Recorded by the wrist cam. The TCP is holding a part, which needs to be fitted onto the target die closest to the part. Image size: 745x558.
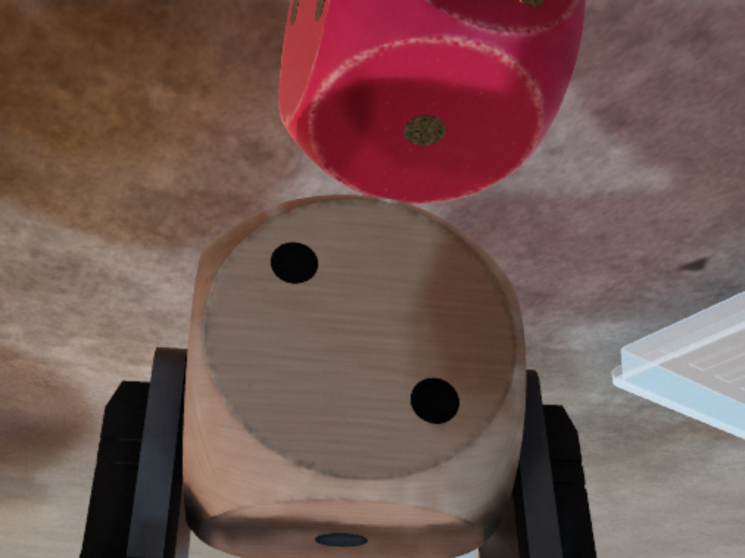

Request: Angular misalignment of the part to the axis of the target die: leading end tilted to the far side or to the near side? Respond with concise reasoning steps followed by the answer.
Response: Leading end at (347, 271)
30 mm back along its center line: (344, 424)
If it were straight, that would be at (345, 422)
The difference has a component of 2.0 px to the far side
At about 2.35 px/mm, that's 2.0 / 2.35 = 0.9 mm
Its tail end leans asin(0.9 / 30) = 2° that way, so its leading end points to the near side
Final answer: near side
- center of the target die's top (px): (423, 131)
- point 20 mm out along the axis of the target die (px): (426, 215)
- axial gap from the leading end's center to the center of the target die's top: 33.1 mm
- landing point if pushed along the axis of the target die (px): (349, 127)
